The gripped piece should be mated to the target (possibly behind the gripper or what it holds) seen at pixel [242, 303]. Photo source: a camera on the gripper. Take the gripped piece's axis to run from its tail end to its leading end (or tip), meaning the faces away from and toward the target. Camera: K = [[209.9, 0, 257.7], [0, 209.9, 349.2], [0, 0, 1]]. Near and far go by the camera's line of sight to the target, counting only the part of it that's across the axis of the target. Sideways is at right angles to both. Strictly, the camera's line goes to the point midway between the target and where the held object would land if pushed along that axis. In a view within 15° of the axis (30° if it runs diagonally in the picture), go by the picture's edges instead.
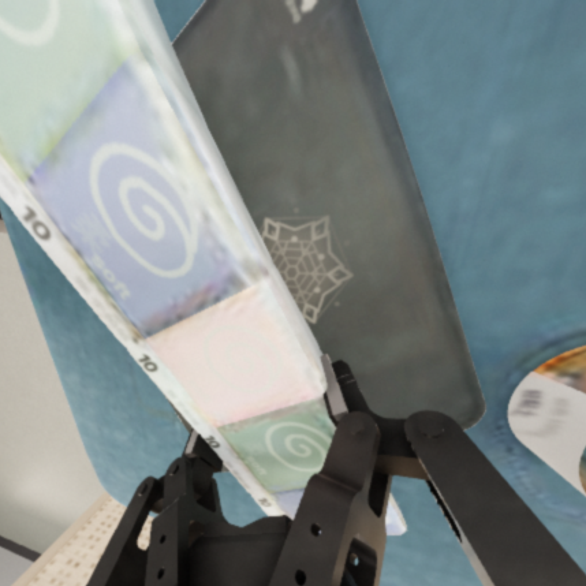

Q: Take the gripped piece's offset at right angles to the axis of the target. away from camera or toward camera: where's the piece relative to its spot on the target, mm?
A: toward camera, 4.4 mm
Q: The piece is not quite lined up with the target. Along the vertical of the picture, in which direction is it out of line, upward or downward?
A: Downward
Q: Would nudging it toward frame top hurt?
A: No
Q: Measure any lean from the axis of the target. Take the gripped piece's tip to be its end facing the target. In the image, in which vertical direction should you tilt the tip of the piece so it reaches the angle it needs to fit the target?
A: Down
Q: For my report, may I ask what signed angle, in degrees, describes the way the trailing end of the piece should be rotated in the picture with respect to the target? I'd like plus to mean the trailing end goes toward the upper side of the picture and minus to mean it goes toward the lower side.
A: +10°
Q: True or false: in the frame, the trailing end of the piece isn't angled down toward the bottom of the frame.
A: False
